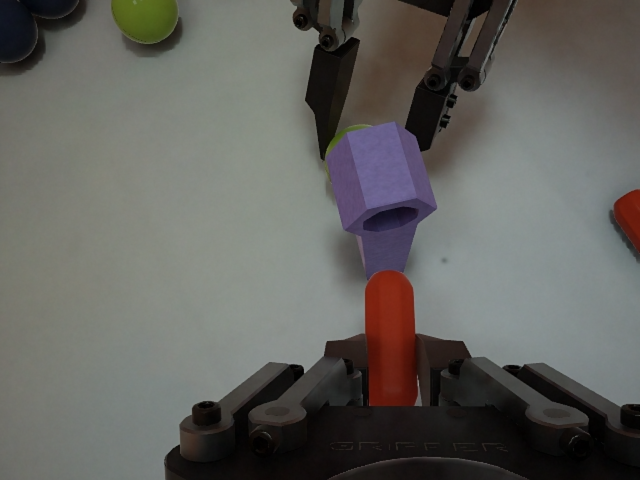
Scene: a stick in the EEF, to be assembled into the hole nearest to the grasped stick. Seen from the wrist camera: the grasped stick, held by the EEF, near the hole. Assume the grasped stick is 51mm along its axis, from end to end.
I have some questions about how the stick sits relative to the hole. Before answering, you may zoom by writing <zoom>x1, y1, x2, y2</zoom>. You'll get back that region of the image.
<zoom>260, 130, 530, 400</zoom>
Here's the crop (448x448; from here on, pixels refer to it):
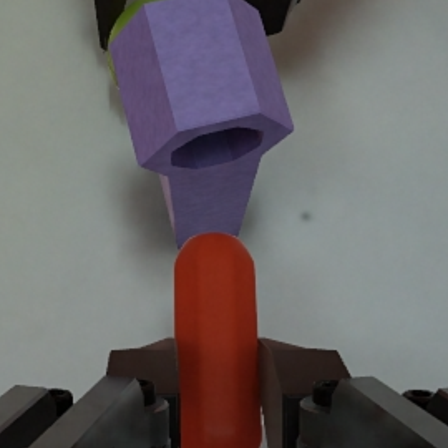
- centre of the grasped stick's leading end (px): (213, 242)
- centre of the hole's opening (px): (216, 148)
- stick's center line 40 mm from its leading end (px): (217, 420)
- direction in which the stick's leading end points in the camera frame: [0.02, -0.90, 0.44]
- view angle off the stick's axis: 67°
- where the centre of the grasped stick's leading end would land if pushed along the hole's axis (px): (195, 174)
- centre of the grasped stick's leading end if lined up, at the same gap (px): (236, 219)
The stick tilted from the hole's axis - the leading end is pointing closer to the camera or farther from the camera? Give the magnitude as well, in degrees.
farther, 8°
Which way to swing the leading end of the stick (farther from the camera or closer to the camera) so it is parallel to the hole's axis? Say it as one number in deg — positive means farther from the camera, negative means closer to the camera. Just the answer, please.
-8
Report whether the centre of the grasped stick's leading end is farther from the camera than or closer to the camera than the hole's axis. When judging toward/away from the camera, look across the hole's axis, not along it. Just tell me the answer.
farther
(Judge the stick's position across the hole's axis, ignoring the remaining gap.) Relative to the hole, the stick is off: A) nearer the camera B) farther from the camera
B
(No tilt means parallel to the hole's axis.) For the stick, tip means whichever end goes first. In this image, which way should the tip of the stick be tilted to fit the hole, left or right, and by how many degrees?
Left, 12 degrees
